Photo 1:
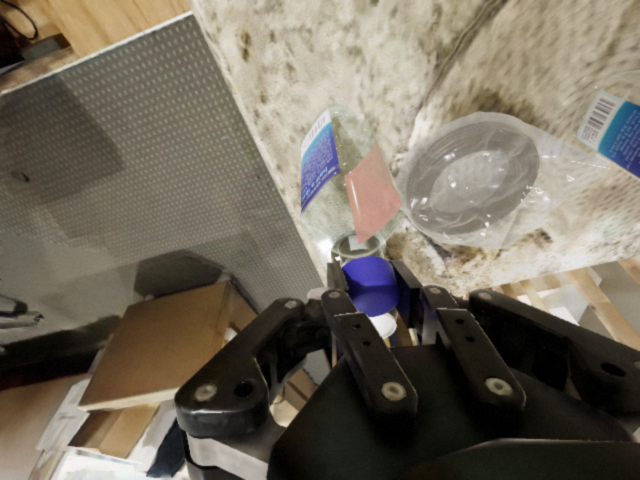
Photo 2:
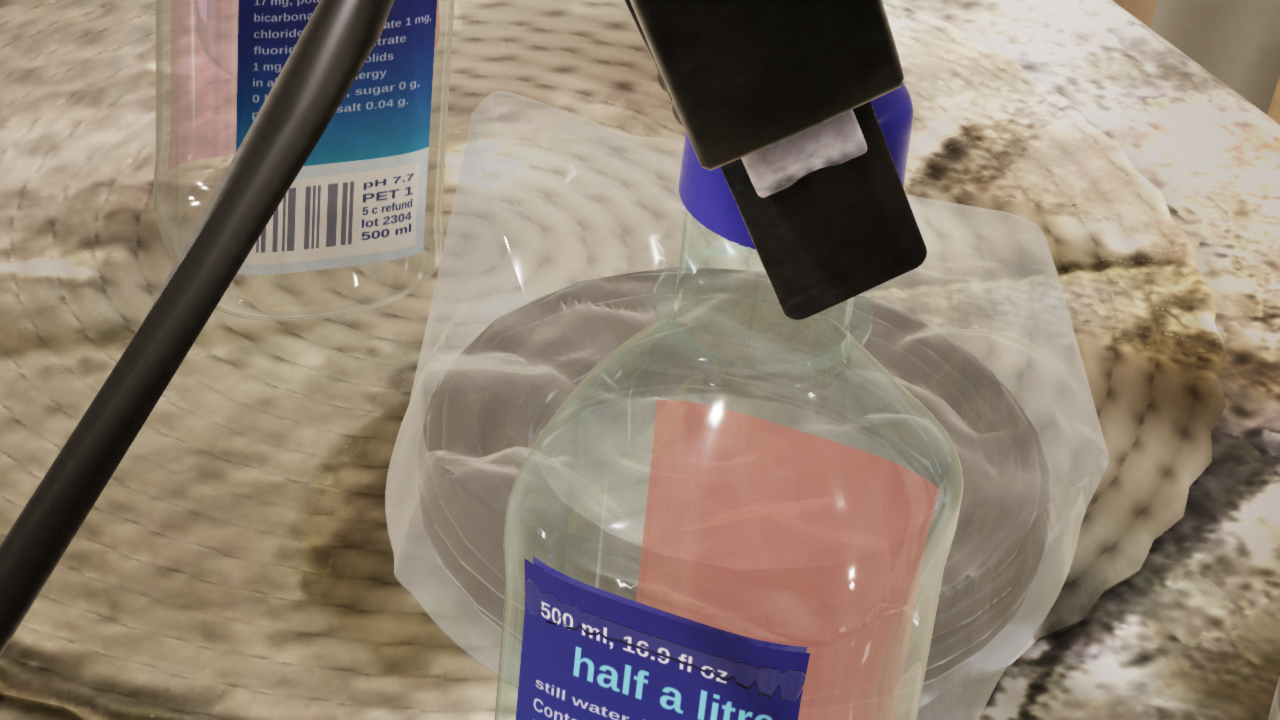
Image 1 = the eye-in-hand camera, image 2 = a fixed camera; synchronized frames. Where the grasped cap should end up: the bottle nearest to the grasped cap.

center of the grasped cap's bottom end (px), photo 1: (365, 274)
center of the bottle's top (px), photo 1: (363, 268)
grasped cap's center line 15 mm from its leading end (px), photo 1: (370, 296)
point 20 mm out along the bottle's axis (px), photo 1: (369, 297)
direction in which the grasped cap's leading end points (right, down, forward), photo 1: [-0.06, -0.69, 0.72]
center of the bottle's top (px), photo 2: (774, 222)
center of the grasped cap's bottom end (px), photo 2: (788, 199)
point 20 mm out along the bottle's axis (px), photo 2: (790, 99)
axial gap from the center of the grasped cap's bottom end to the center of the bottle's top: 3 mm
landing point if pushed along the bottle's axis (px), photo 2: (785, 219)
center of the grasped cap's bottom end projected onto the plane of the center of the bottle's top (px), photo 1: (364, 270)
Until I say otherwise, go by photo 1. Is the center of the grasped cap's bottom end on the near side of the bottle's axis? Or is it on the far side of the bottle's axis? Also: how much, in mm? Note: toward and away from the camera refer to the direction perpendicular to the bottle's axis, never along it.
2 mm to the far side
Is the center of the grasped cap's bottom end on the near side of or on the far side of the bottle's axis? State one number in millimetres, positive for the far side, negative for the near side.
2
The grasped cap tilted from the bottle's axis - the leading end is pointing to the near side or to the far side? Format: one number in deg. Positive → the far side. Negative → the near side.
-1.0
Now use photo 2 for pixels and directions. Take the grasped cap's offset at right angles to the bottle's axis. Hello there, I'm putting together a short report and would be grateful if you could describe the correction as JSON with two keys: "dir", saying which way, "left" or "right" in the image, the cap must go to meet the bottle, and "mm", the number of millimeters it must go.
{"dir": "left", "mm": 2}
